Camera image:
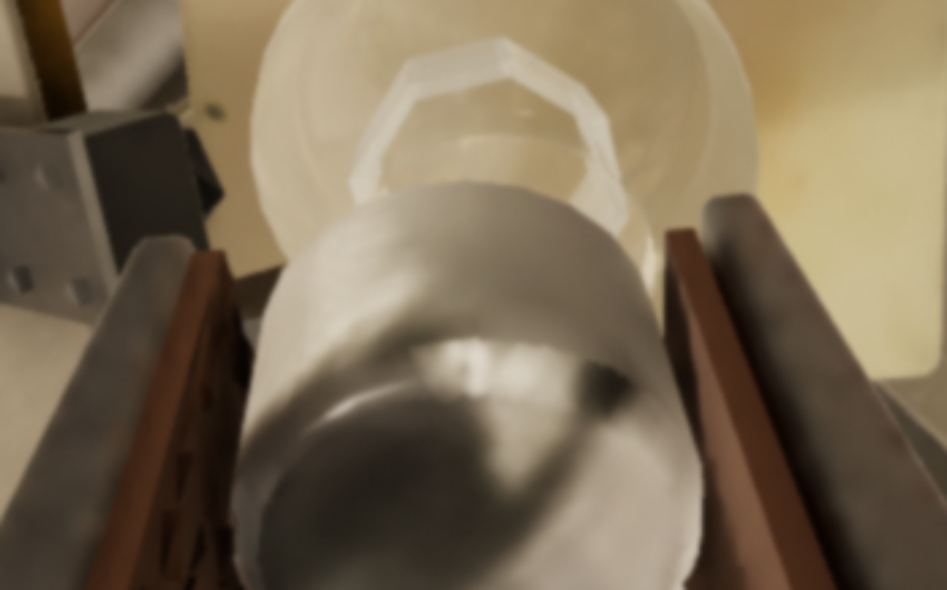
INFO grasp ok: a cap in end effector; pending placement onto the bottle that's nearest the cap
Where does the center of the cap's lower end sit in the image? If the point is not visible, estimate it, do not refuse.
(460, 351)
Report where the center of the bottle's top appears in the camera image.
(489, 199)
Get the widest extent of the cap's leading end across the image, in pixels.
396 px
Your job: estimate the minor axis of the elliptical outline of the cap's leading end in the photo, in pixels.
315 px
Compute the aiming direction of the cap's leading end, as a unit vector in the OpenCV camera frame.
[-0.07, -0.48, 0.87]
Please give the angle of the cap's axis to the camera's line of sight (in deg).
38°
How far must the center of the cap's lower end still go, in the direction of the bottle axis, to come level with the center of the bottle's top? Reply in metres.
0.015 m
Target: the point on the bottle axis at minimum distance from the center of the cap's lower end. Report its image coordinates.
(498, 254)
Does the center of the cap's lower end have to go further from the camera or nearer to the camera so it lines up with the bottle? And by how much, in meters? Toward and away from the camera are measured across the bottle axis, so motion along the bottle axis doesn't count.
nearer, 0.007 m
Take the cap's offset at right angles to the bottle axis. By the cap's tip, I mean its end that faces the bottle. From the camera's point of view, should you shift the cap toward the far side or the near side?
The near side
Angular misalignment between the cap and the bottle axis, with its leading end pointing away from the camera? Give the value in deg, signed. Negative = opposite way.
-15
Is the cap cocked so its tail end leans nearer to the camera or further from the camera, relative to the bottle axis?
further
